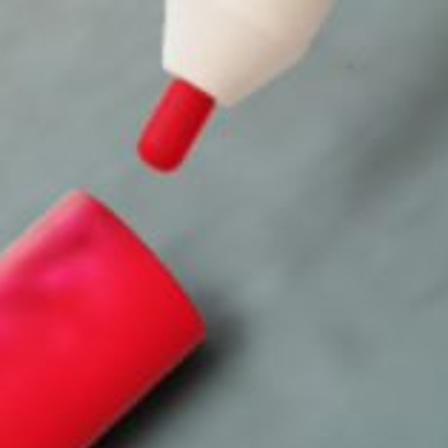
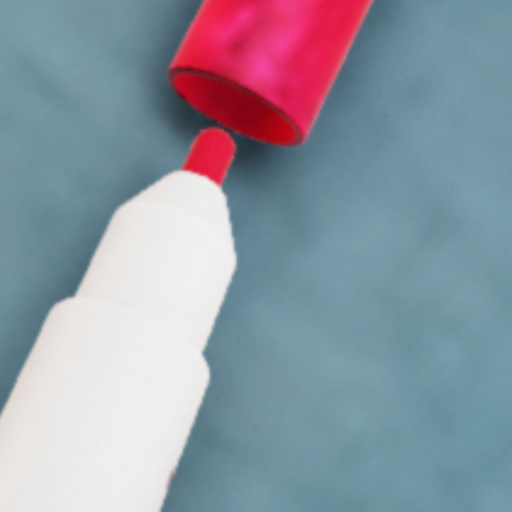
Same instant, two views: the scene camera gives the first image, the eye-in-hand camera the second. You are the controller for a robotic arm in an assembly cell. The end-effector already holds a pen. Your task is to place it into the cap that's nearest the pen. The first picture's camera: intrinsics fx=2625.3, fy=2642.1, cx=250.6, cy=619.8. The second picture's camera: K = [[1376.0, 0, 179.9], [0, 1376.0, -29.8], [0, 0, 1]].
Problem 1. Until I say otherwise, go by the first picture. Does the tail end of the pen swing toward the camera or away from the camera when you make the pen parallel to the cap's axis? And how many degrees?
11 degrees away
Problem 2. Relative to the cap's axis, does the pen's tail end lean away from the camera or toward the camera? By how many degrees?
11 degrees toward
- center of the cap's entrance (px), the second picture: [234, 109]
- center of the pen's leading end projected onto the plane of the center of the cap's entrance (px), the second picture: [241, 91]
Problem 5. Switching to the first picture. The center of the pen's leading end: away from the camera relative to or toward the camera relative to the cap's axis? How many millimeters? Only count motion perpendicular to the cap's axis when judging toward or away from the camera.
4.1 mm toward
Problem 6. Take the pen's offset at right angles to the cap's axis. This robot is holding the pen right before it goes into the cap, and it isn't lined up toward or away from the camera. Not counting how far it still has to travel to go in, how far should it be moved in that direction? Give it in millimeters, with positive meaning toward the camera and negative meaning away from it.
-4.1 mm
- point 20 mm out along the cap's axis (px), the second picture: [146, 287]
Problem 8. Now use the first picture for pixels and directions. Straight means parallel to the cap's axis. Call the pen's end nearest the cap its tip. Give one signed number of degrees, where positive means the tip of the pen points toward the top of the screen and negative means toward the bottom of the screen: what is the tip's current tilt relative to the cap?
-18
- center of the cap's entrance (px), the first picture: [140, 262]
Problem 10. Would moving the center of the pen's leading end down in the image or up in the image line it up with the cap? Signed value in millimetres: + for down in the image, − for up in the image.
+5.0
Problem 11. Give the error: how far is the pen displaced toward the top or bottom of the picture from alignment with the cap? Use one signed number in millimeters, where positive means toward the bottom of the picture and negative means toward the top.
-5.0 mm
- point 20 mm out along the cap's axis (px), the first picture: [321, 95]
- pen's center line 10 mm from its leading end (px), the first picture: [215, 53]
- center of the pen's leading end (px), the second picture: [219, 135]
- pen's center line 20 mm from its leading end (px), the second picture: [145, 308]
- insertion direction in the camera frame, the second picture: [0.44, -0.82, 0.36]
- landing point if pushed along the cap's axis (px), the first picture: [104, 209]
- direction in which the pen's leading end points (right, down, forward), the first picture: [-0.50, 0.86, 0.12]
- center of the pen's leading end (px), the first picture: [150, 166]
